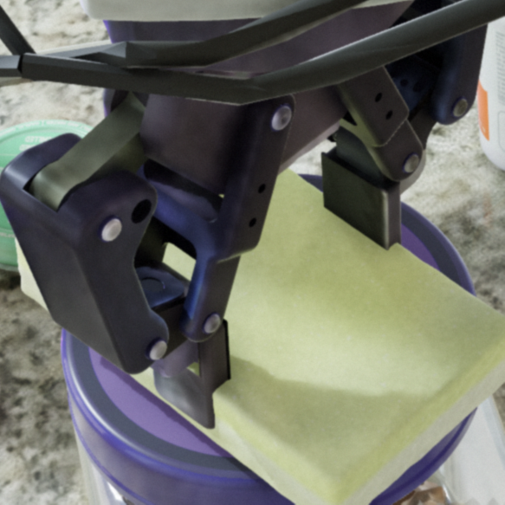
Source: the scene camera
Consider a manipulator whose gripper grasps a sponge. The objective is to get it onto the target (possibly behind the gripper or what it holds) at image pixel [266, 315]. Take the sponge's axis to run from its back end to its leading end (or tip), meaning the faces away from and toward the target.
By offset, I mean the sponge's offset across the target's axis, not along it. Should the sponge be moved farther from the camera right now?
Yes

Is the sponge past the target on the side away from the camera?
No

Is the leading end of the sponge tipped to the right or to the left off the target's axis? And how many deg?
left, 5 degrees

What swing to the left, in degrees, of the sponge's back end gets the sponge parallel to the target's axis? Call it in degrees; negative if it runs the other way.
+5

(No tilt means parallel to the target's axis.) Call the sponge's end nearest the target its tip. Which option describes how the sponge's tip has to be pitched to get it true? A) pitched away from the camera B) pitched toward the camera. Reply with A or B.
B

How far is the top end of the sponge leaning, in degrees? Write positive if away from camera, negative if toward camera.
-3°

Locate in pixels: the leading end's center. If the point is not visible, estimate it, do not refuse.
(260, 331)

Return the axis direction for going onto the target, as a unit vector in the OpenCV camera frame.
[0.11, 0.70, 0.71]

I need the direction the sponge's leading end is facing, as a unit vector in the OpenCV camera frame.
[0.02, 0.67, 0.74]

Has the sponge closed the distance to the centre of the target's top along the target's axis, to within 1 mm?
no

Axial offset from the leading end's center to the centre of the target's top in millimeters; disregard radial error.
12 mm

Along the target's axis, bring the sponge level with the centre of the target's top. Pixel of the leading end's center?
(265, 362)
